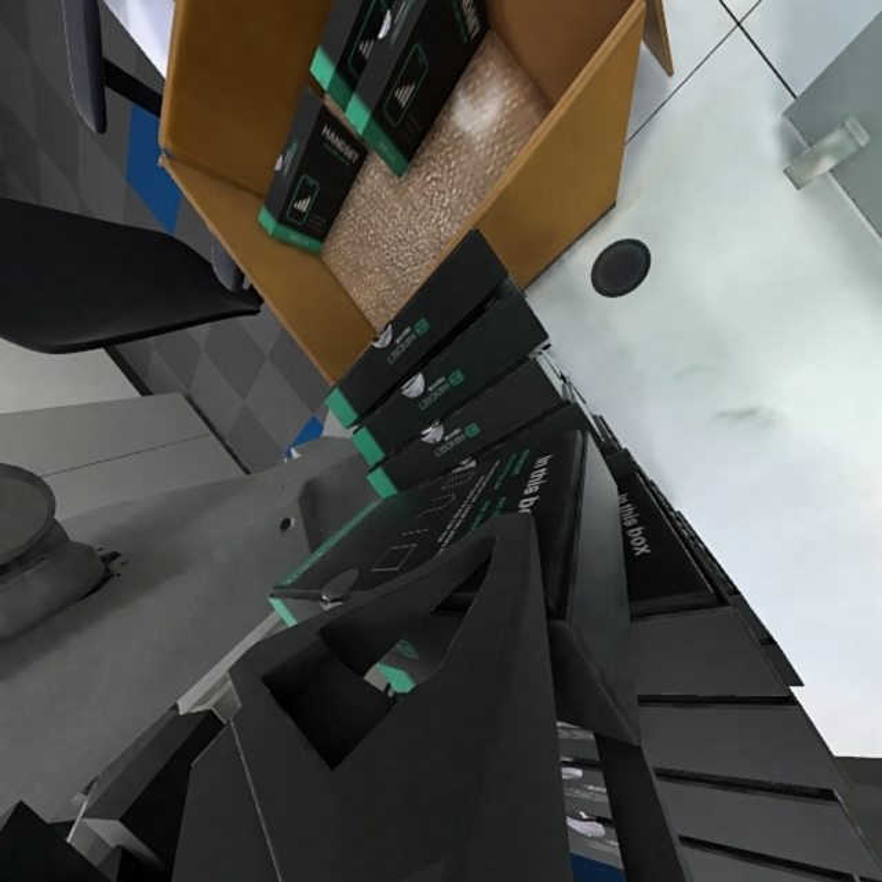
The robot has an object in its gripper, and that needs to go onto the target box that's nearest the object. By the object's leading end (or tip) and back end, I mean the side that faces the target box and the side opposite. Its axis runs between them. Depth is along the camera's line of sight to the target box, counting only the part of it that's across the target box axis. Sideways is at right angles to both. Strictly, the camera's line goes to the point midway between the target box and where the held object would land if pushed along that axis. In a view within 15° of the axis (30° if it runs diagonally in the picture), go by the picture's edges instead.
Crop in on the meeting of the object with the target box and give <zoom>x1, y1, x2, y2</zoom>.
<zoom>270, 320, 690, 740</zoom>
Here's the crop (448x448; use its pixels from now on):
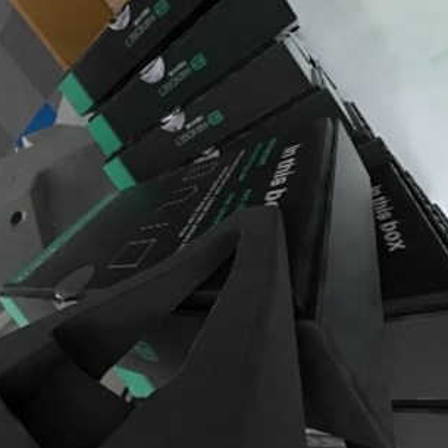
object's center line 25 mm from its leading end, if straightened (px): (189, 206)
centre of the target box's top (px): (219, 173)
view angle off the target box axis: 31°
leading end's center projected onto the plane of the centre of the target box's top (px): (214, 167)
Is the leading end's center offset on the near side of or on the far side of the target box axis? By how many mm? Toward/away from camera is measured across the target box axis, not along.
2 mm to the near side
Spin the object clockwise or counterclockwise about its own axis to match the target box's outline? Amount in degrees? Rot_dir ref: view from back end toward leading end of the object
6° counterclockwise
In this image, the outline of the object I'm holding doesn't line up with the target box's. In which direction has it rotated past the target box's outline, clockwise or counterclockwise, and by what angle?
Clockwise, 6°.
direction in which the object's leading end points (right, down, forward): [0.47, -0.41, 0.78]
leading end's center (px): (201, 187)
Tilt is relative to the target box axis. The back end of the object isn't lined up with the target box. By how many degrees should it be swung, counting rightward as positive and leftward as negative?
+2°
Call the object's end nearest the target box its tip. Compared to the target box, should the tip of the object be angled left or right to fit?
Left.
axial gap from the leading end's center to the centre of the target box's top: 33 mm
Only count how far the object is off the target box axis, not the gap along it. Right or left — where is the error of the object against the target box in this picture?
Left
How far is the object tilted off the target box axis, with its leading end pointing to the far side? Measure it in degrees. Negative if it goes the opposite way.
-9
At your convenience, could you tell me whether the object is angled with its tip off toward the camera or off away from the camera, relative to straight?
Toward
